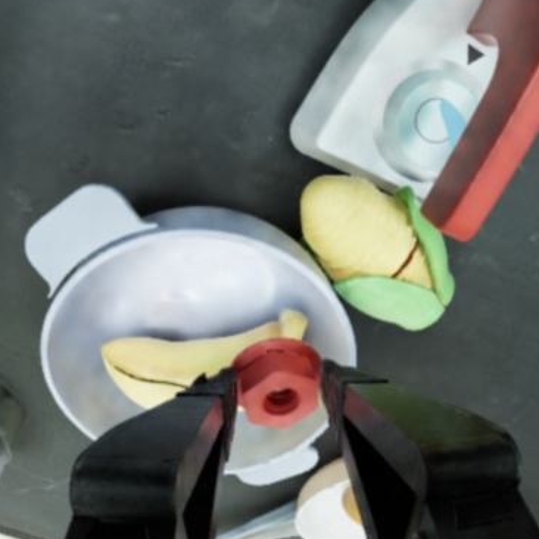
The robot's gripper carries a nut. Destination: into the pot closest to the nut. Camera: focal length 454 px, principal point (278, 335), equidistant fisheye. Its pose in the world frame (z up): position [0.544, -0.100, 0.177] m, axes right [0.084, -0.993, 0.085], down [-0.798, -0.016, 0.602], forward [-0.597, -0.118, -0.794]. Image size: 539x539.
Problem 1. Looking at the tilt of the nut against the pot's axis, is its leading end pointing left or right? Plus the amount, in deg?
5° left
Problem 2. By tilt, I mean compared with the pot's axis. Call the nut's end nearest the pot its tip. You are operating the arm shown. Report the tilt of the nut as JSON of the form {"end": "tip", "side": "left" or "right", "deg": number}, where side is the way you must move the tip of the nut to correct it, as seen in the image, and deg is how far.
{"end": "tip", "side": "right", "deg": 5}
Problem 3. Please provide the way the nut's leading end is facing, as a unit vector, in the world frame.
[-0.01, 0.09, -1.00]
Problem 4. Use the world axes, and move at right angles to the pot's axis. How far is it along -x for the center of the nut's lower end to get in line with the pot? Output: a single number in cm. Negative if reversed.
0.9
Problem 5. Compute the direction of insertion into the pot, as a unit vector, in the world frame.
[0.00, 0.00, -1.00]
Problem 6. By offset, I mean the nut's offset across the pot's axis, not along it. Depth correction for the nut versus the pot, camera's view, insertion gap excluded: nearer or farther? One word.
farther
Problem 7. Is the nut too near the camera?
Yes
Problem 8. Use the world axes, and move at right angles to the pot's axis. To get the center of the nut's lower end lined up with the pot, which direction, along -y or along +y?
+y
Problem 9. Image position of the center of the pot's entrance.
(197, 380)
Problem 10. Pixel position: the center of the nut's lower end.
(274, 376)
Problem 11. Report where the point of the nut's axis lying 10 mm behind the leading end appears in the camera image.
(280, 395)
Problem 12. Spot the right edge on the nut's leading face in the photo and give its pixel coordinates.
(322, 371)
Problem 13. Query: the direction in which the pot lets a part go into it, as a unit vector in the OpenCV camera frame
[-0.09, -0.60, 0.79]
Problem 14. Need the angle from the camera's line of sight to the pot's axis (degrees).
43
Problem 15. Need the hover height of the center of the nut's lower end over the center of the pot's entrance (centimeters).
0.7
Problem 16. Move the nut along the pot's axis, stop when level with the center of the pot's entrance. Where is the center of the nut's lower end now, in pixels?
(273, 363)
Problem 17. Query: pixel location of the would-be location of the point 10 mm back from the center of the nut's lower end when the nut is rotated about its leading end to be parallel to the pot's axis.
(277, 396)
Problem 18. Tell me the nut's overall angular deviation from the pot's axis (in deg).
5
